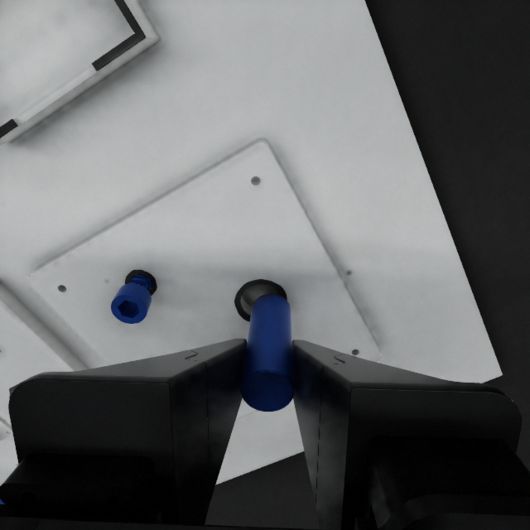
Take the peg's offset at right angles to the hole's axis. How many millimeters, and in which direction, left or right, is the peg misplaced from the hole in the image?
4.1 mm, right
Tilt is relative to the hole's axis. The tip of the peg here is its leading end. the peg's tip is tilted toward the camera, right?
no
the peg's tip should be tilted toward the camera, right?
yes
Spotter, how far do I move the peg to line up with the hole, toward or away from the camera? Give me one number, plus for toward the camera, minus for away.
+2.9 mm
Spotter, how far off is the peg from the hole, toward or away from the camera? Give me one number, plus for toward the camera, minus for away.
-2.9 mm
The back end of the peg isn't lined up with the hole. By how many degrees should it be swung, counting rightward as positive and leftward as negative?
+3°
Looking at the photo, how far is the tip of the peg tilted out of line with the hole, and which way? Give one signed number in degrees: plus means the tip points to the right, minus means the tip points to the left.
3°
